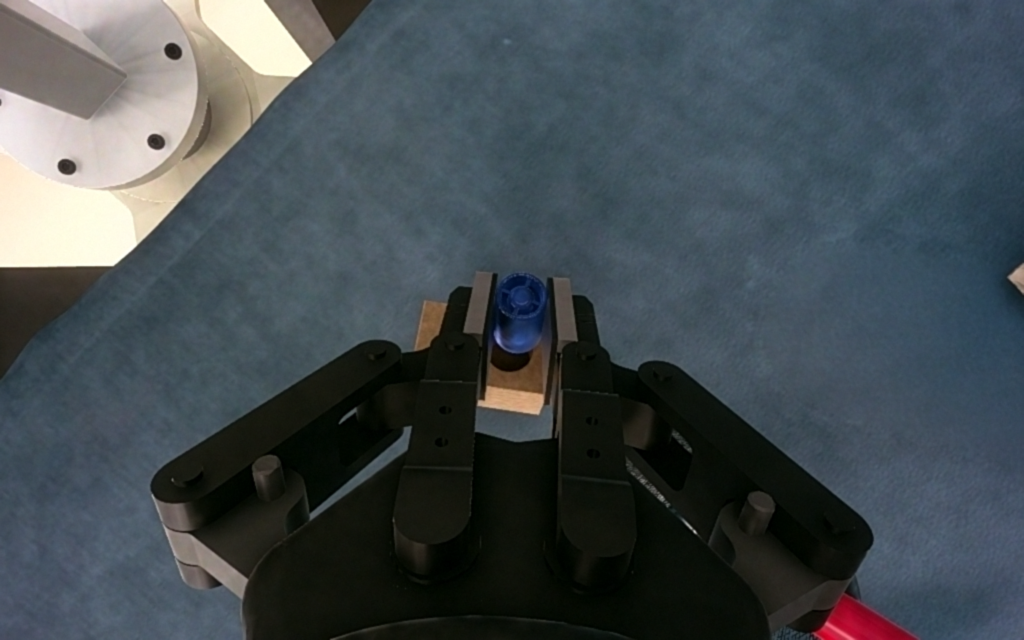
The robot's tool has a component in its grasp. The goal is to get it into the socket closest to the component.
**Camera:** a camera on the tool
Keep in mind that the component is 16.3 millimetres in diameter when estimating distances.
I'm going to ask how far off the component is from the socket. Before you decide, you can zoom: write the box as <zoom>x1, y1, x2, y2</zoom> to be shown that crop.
<zoom>450, 280, 580, 410</zoom>
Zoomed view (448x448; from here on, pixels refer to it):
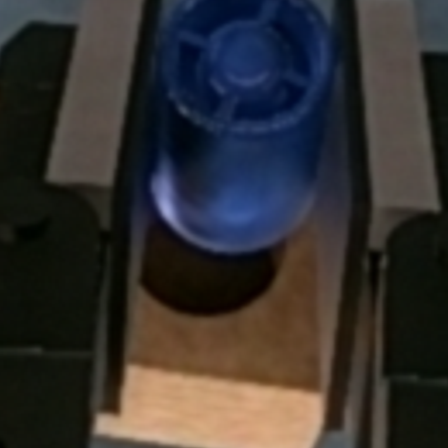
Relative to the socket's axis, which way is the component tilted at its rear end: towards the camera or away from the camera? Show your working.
If it were straight, the component would be seen about 18° from end-on
It's seen about 20° from end-on
Its rear end leans 20 - 18 = 2° away from the camera, so its leading end points towards the camera
Final answer: Away
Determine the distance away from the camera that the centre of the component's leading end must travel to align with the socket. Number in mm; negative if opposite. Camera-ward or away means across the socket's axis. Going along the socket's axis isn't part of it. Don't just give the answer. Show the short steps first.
Leading end at [234, 174], socket at [204, 236]
Gap along the axis ≈ 17.3 mm
Pushed straight in, it lands at [227, 225]
Its miss has a component of 14.0 px away from the camera
Scale that way ≈ 9.03 px/mm
Offset = 14.0 / 9.03 = 1.6 mm
Final answer: -1.6
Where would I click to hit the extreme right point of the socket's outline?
[286, 246]
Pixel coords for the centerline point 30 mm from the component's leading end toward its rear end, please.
[246, 52]
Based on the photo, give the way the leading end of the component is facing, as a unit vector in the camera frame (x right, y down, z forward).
[-0.03, 0.36, 0.93]
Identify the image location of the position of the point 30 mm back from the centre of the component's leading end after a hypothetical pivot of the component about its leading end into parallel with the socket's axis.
[249, 65]
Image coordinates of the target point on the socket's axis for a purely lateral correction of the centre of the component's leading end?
[210, 187]
